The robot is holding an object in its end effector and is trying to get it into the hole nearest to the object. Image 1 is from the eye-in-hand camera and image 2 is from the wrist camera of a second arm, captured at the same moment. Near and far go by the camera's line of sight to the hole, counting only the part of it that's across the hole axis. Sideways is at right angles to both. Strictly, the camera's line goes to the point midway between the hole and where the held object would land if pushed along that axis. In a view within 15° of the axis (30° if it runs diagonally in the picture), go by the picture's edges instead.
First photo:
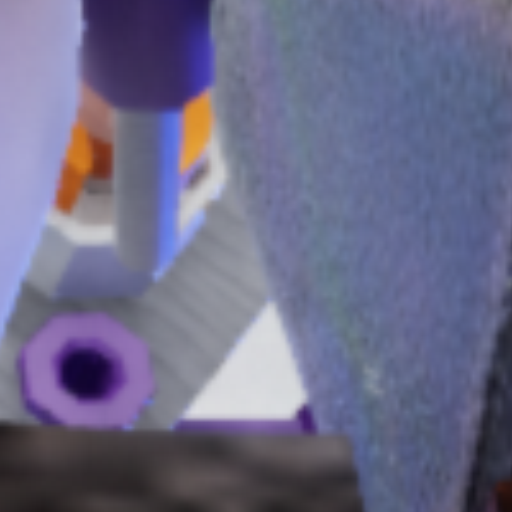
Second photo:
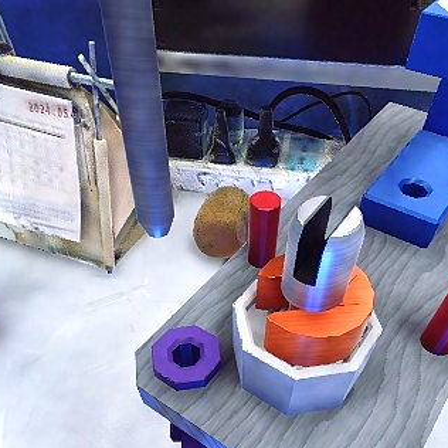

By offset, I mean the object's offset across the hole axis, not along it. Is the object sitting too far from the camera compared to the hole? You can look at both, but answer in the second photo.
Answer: Yes
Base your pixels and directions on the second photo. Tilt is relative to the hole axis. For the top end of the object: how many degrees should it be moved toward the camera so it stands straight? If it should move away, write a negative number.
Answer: +14°
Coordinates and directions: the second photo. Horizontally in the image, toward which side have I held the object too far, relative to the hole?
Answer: The left.
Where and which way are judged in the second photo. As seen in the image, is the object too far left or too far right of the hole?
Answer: Too far left
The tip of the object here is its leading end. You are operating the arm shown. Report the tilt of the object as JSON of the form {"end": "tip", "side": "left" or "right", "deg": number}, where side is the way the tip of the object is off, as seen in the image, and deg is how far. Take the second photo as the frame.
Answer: {"end": "tip", "side": "left", "deg": 3}
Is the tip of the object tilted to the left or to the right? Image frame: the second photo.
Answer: The tip is tilted to the left.
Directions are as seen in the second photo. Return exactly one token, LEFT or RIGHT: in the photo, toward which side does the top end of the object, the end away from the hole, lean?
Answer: RIGHT
